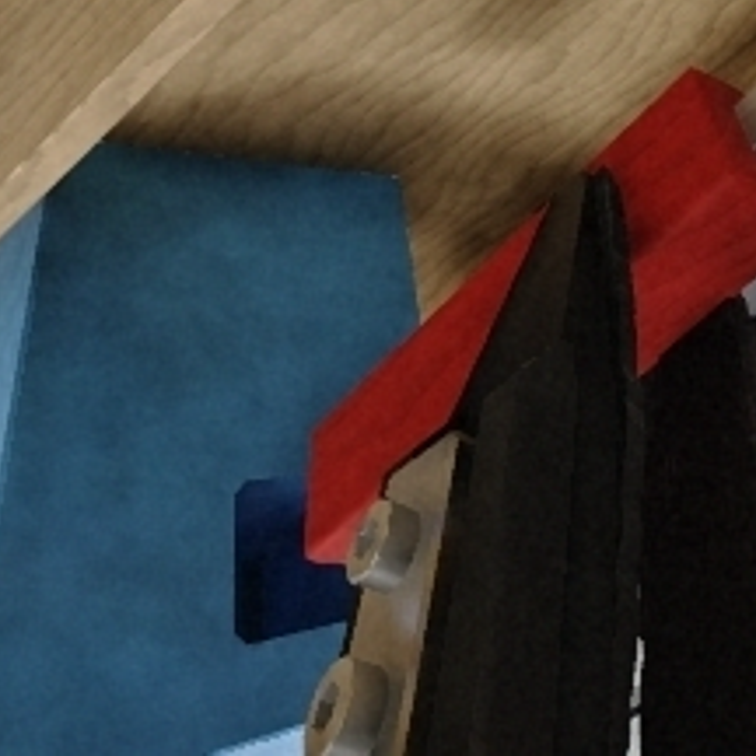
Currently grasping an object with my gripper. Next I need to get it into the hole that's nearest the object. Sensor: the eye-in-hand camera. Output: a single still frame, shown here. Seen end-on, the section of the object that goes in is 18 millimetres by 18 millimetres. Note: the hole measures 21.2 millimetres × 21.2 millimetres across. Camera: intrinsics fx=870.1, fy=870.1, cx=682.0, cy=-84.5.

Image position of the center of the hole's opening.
(304, 548)

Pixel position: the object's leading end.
(361, 497)

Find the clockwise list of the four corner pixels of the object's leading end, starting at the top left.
(306, 425), (414, 440), (417, 572), (297, 567)

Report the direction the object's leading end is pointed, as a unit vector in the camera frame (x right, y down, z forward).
[-0.67, 0.69, 0.26]

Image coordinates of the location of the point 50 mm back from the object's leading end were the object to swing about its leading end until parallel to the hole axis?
(568, 314)

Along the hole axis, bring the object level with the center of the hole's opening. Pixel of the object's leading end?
(282, 567)

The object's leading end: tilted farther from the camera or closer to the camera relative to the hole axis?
Closer

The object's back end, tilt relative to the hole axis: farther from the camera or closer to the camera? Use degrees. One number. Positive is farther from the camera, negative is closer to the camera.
6

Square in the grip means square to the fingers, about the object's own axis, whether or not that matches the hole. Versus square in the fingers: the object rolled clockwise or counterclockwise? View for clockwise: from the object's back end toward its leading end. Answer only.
Counterclockwise

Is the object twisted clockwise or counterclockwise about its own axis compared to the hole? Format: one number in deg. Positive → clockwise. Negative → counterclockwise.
9

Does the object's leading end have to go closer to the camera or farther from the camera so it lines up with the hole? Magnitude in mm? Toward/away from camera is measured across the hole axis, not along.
Farther, 4.1 mm

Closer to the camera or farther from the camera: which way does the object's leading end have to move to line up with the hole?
Farther

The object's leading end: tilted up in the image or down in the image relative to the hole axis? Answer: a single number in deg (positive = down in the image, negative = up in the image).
0

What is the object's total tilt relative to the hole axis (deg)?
6°
